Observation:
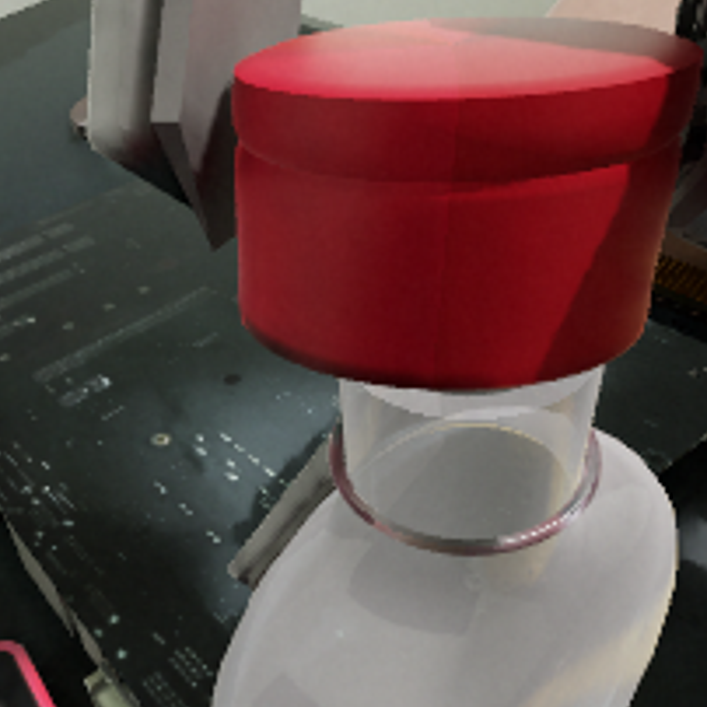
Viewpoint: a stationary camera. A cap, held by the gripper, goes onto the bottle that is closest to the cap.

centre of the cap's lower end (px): [428, 293]
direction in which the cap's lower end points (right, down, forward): [0.08, 0.84, 0.54]
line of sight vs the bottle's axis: 51 degrees
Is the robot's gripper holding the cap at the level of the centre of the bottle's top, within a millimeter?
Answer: no
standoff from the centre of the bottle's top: 12 mm
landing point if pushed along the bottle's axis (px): [426, 404]
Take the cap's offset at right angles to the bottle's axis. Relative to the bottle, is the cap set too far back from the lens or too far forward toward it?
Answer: Too far forward toward the lens, 11 mm.
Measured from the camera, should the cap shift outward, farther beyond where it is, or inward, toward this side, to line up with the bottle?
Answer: Outward
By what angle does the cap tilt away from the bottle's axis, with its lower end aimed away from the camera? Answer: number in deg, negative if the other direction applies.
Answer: -13
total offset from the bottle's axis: 11 mm
